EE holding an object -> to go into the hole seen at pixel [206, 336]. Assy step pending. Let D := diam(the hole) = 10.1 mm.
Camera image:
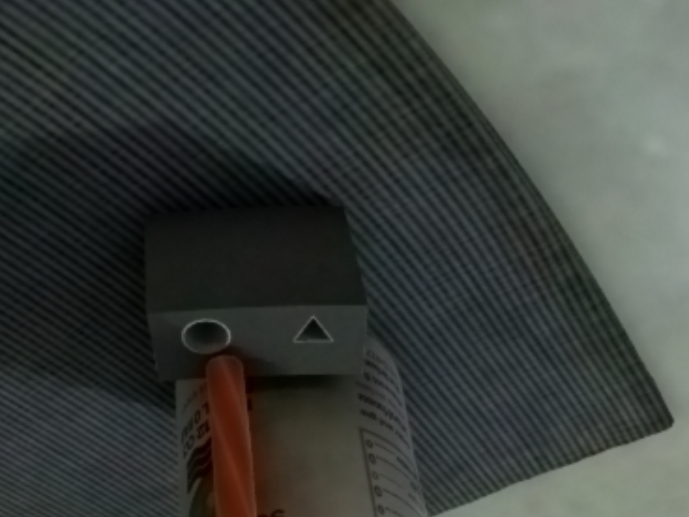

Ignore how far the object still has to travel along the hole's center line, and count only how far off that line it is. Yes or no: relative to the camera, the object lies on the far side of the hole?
Yes
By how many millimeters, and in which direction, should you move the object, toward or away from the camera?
8 mm toward the camera
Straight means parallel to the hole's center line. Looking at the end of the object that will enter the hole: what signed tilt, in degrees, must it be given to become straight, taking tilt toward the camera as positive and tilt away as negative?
-5°
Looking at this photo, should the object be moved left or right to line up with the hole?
It should be moved left.
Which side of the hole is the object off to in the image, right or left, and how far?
Right, 4 mm
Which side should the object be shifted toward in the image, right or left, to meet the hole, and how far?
Left, 4 mm
